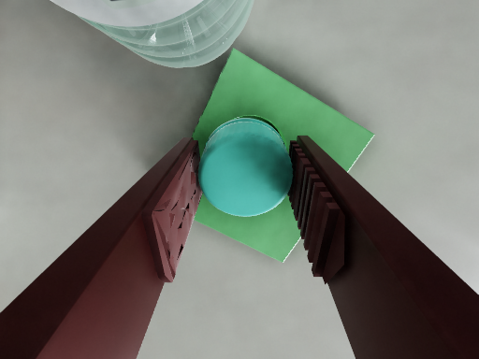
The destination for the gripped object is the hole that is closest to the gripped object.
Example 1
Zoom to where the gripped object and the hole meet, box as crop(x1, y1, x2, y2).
crop(140, 50, 310, 220)
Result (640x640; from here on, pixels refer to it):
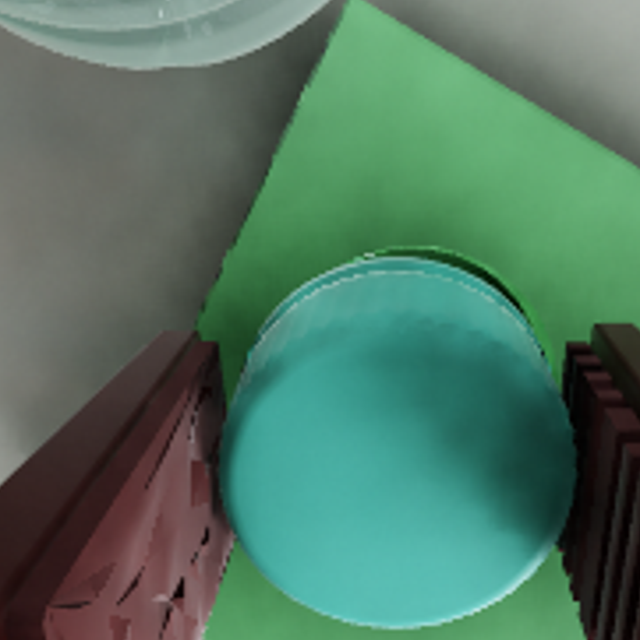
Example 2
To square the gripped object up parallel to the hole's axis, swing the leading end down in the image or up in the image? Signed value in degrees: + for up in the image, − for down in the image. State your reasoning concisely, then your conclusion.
Leading end at (395, 414)
10 mm back along its center line: (396, 456)
If it were straight, that would be at (396, 433)
The difference has a component of 23.8 px down in the image
At about 10.2 px/mm, that's 23.8 / 10.2 = 2.3 mm
Its tail end leans asin(2.3 / 10) = 13° that way, so its leading end points up in the image
So: -13
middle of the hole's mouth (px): (413, 396)
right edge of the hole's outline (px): (557, 396)
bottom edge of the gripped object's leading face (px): (393, 542)
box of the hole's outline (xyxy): [270, 246, 558, 531]
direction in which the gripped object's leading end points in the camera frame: [0.01, -0.50, 0.87]
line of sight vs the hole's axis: 10°
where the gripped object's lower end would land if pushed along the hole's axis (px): (394, 398)
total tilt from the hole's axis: 14°
